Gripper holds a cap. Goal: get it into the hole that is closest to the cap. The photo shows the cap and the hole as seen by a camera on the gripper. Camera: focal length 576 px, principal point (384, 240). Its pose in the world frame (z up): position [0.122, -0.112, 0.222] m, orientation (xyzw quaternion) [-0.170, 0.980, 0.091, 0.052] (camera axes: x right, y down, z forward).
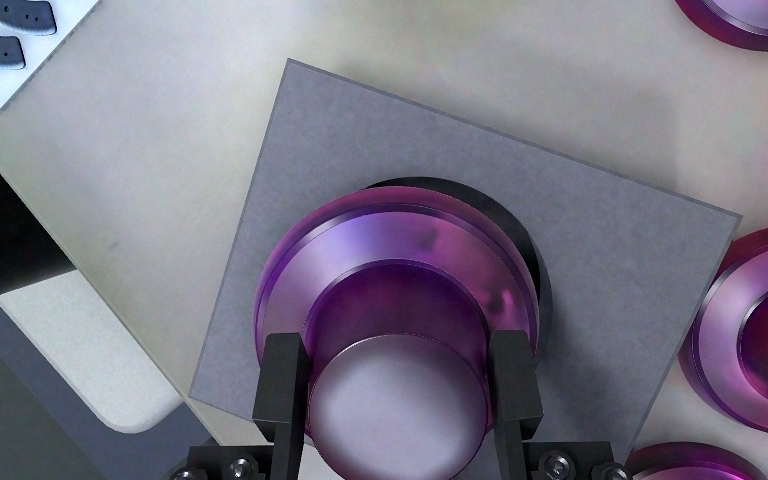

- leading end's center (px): (395, 328)
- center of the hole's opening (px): (417, 308)
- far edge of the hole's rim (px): (380, 423)
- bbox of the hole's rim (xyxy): [290, 177, 552, 430]
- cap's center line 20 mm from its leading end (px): (396, 359)
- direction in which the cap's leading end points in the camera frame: [0.01, -0.24, 0.97]
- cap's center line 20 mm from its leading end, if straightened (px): (385, 353)
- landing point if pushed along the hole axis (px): (402, 309)
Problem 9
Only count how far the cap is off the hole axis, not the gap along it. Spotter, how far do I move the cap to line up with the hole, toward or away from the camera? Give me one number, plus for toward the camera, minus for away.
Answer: +2.1 mm
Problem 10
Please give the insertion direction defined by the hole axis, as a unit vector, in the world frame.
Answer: [0.00, 0.00, -1.00]
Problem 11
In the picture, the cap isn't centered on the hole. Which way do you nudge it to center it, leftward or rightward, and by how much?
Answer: Rightward, 4.4 mm
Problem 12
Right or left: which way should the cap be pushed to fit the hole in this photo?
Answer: It should be pushed to the right.
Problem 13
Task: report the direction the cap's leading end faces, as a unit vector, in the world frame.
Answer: [0.14, -0.03, -0.99]
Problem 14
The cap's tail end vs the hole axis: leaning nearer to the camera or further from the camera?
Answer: further
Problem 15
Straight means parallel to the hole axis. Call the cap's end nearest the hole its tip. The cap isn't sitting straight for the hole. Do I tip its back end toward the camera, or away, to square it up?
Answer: Toward
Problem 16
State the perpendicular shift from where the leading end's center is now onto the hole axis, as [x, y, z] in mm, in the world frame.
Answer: [-4.3, -2.3, 0.0]
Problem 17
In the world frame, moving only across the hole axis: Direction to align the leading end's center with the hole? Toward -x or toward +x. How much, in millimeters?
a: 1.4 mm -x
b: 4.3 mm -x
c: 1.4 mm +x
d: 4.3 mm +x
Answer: b
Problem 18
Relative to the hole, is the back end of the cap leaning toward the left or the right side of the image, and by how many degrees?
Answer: Toward the right side, 8 degrees
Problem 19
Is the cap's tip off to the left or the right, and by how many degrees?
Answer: The left, 8°
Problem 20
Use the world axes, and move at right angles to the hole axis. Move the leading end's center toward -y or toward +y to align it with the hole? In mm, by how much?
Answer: 2.3 mm -y
